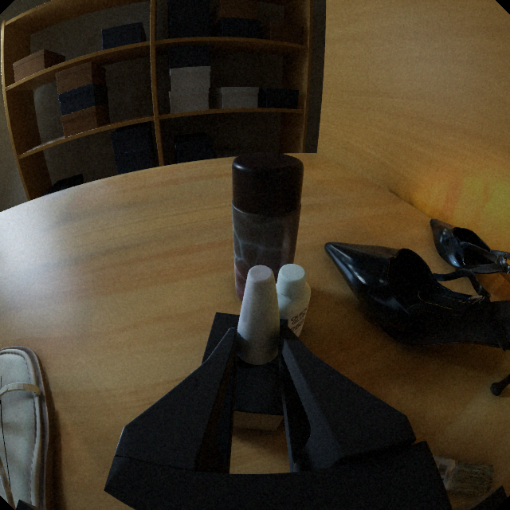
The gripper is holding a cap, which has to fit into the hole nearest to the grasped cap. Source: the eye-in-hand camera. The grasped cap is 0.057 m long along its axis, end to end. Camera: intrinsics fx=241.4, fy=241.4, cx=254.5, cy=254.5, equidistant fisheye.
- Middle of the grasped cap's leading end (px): [257, 346]
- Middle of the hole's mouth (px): [247, 350]
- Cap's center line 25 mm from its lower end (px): [258, 321]
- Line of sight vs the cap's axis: 26.2°
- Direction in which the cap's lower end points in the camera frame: [-0.02, 0.74, 0.67]
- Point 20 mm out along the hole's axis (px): [247, 331]
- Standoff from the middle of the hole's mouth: 10 mm
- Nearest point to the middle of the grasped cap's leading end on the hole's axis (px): [247, 341]
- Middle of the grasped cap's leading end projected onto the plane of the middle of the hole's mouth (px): [256, 355]
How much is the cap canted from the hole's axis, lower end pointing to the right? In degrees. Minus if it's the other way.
-0.1
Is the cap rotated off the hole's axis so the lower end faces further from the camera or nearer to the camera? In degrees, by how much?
4.6° further
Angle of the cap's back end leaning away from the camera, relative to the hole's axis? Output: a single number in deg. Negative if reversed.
-4.6
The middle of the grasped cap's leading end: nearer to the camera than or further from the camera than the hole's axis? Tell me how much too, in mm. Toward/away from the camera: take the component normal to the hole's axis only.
3 mm nearer
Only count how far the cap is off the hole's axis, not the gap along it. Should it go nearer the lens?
No
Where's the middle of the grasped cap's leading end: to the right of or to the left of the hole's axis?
Right
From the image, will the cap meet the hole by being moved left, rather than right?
Yes
